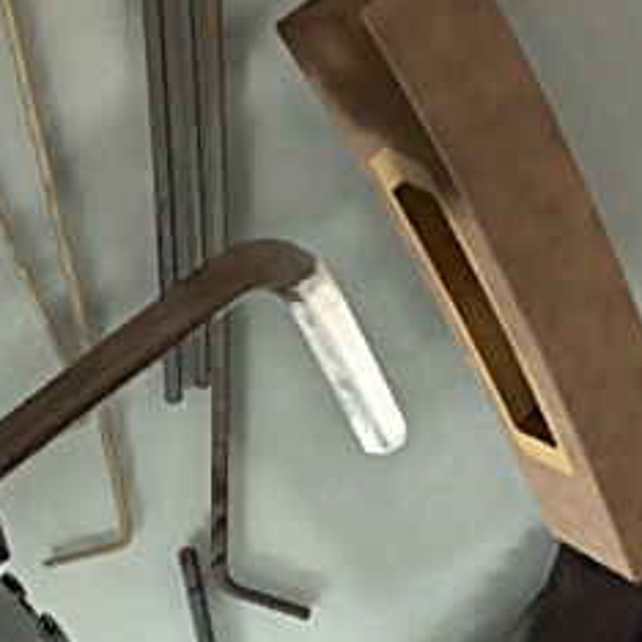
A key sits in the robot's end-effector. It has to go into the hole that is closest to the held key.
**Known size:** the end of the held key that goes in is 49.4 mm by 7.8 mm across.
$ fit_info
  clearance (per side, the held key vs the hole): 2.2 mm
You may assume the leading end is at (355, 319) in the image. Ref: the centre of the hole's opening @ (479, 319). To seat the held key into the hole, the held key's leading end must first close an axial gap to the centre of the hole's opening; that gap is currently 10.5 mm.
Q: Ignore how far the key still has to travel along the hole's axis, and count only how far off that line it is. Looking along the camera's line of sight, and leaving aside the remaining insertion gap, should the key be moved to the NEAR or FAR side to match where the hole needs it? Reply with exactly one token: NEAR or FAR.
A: NEAR
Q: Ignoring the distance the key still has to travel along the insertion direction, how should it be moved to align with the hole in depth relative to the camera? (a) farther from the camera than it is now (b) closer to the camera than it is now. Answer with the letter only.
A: b
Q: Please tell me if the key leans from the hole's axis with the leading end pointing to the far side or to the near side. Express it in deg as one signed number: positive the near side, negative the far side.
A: 6
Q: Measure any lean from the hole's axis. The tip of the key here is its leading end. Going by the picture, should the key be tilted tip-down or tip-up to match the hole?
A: tip-up
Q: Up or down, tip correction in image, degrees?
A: Up 3°
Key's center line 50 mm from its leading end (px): (127, 492)
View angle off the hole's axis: 66°
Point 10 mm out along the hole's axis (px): (436, 357)
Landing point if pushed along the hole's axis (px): (398, 283)
